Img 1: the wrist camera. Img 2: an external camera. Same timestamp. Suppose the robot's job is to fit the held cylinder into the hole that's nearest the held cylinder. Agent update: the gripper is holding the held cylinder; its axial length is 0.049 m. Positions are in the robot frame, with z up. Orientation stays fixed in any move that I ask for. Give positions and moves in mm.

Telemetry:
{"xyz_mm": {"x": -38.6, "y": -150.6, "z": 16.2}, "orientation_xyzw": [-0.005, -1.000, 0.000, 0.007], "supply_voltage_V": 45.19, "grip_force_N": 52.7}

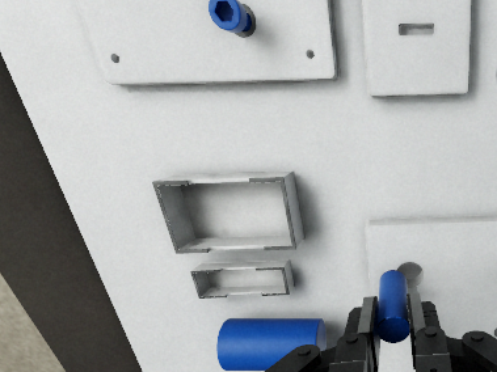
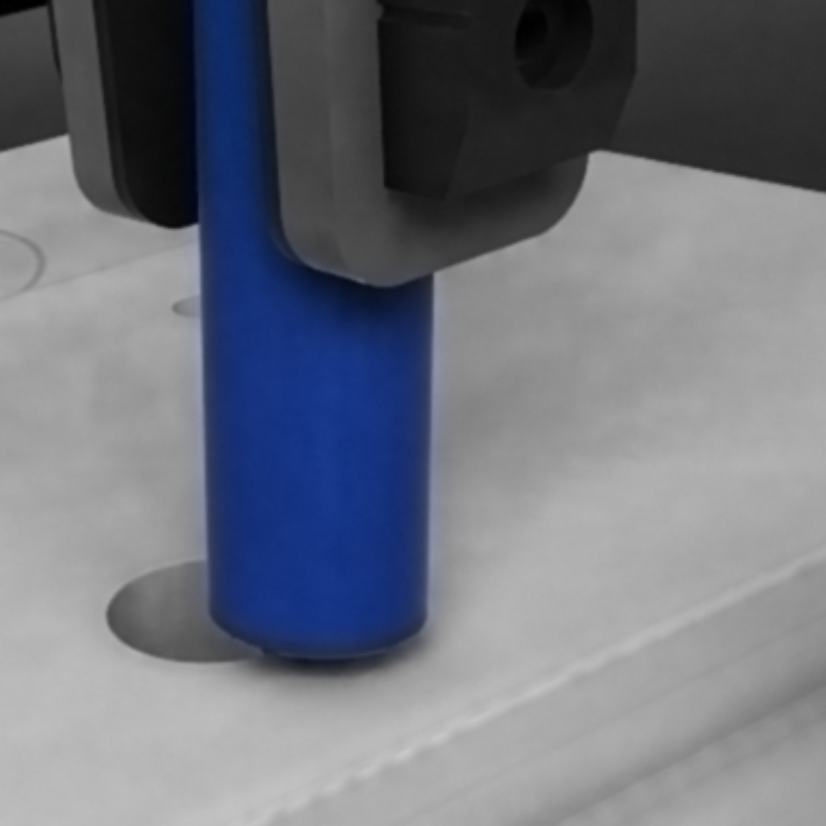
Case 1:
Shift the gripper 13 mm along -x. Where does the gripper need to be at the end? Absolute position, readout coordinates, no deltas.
{"x": -51.6, "y": -150.6, "z": 16.2}
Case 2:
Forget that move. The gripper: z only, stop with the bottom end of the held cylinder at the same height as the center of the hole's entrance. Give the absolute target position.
{"x": -38.6, "y": -150.6, "z": 13.3}
